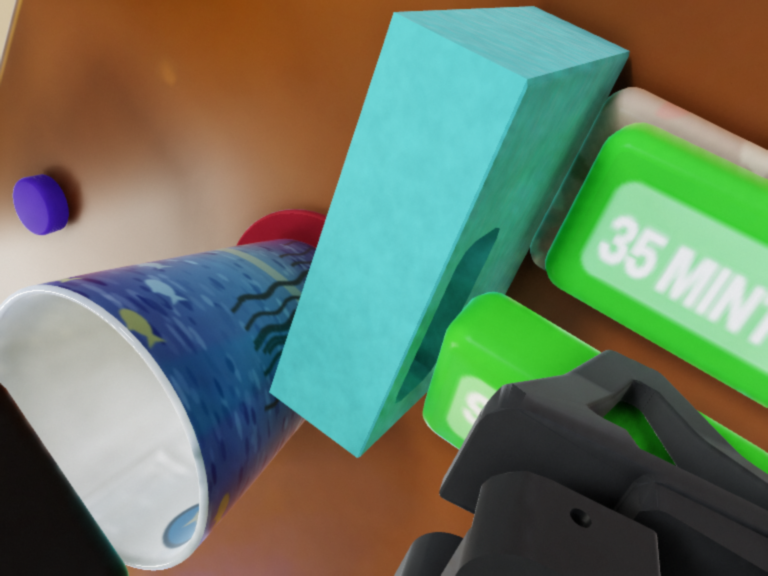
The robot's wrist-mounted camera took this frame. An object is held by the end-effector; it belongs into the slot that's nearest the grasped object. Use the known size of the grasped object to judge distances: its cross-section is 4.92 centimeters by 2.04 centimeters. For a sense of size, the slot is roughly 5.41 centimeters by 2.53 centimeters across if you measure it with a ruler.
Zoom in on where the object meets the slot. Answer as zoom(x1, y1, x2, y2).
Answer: zoom(260, 120, 660, 520)
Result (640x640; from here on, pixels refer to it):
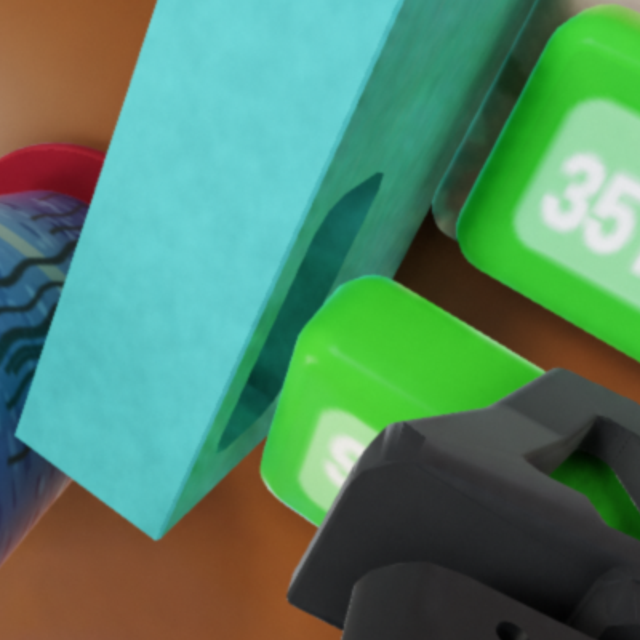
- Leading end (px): (297, 375)
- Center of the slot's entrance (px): (298, 317)
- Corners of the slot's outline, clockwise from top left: (327, 206), (392, 162), (275, 403), (207, 465)
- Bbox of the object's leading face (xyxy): [253, 276, 345, 461]
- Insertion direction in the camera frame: [-0.80, -0.52, 0.30]
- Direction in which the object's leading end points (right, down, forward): [-0.80, -0.51, 0.30]
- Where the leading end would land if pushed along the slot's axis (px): (271, 358)
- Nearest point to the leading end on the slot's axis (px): (323, 333)

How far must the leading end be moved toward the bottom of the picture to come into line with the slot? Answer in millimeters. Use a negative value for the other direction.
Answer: -8

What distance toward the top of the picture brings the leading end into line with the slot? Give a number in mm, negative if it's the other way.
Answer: 8

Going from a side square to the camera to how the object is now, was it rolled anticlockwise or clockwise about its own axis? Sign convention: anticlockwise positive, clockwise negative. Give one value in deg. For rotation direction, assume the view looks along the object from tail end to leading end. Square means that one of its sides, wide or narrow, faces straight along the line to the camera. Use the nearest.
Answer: -34

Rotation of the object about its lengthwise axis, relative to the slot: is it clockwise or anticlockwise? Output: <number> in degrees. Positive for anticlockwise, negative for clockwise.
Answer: 21

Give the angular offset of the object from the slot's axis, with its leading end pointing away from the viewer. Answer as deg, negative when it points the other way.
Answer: 0
